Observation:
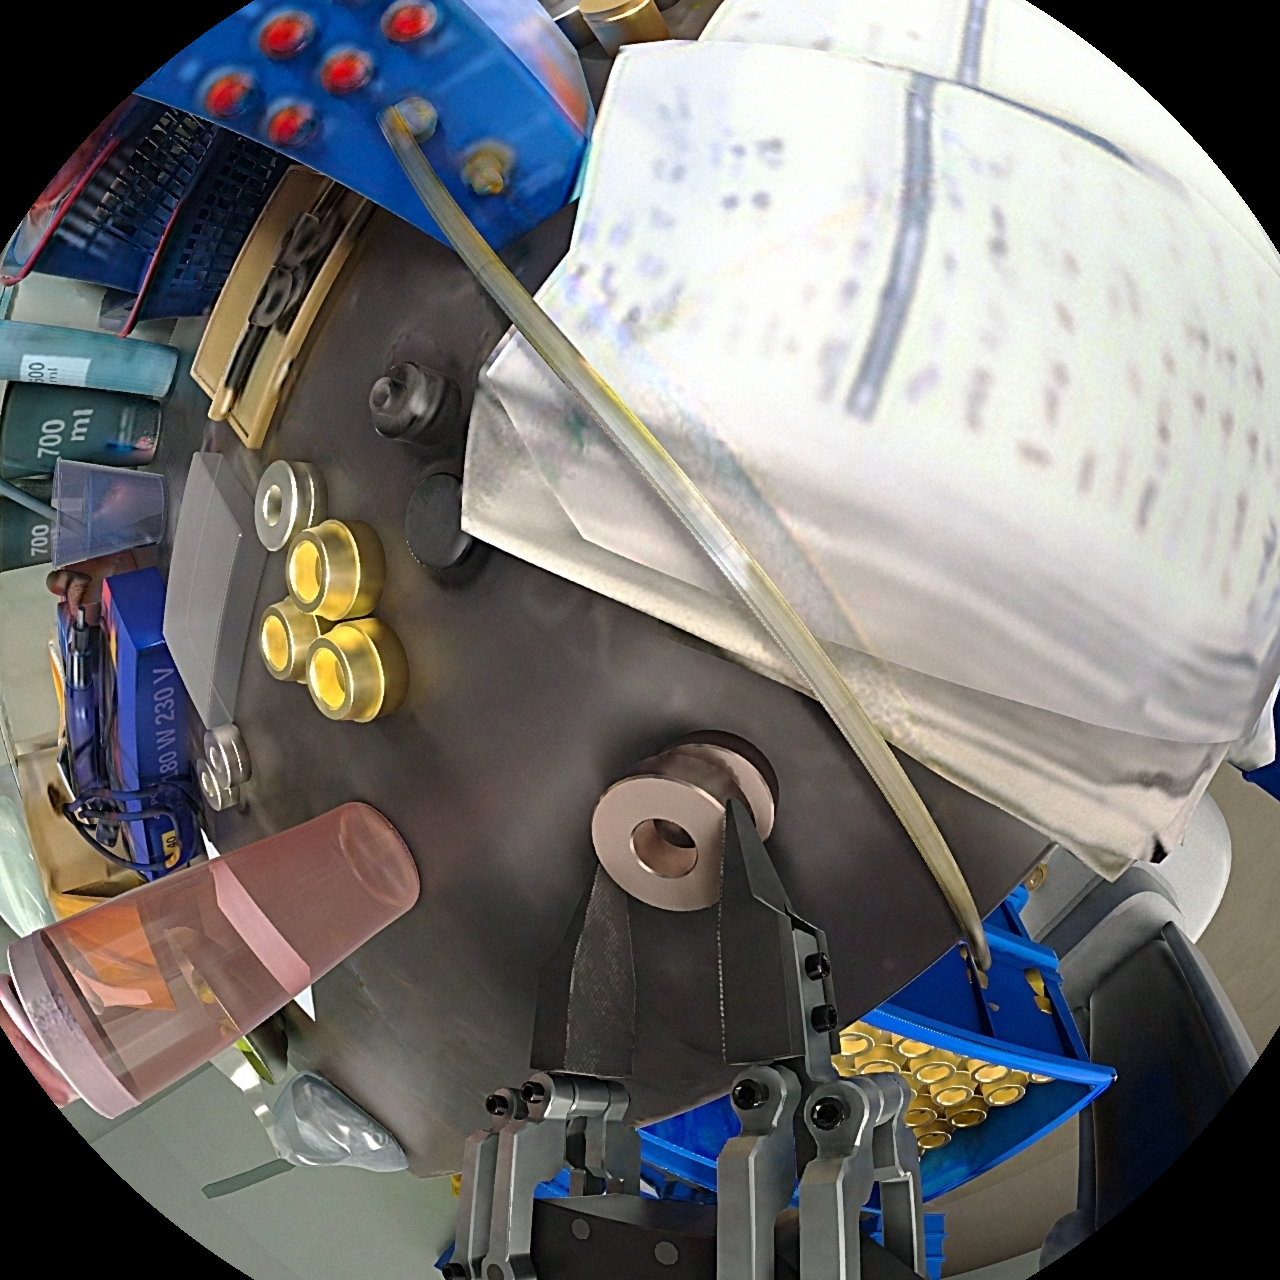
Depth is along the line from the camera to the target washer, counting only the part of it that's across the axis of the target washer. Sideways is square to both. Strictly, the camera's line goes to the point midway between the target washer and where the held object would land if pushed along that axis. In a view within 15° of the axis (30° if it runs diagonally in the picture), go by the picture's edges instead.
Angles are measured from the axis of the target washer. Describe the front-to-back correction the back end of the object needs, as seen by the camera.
Leaning toward the camera
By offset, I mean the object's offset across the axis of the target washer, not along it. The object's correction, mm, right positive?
3.2 mm
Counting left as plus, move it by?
-3.2 mm
